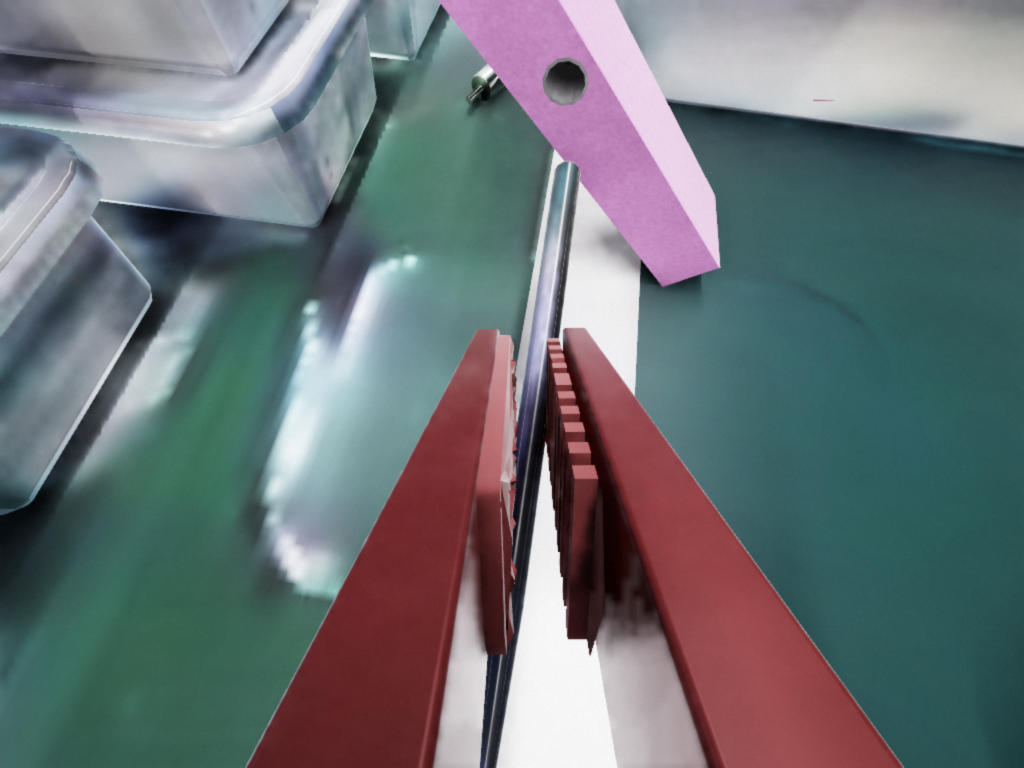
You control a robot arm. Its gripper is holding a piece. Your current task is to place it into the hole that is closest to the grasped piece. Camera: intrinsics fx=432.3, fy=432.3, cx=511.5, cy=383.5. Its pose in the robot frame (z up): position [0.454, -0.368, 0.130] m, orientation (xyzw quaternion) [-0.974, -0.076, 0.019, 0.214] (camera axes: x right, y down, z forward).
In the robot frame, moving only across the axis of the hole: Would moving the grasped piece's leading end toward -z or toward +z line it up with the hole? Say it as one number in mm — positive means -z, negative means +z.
-4

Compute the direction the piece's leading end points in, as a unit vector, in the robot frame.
[0.00, 0.98, 0.21]

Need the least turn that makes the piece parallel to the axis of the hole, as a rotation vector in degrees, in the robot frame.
[-12, 0, 0]

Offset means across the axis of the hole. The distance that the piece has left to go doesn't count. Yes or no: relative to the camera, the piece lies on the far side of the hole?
Yes

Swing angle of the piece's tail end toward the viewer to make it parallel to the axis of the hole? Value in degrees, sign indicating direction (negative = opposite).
12

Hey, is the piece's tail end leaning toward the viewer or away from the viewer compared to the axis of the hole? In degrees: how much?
12° away

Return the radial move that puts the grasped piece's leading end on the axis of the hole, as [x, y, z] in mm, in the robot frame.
[-3.2, 0.0, 3.6]
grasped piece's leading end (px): (568, 167)
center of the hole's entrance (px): (565, 82)
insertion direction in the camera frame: [0.14, -0.90, 0.42]
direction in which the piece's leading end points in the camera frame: [0.15, -0.96, 0.22]
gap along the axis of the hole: 23 mm
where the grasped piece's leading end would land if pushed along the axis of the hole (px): (577, 99)
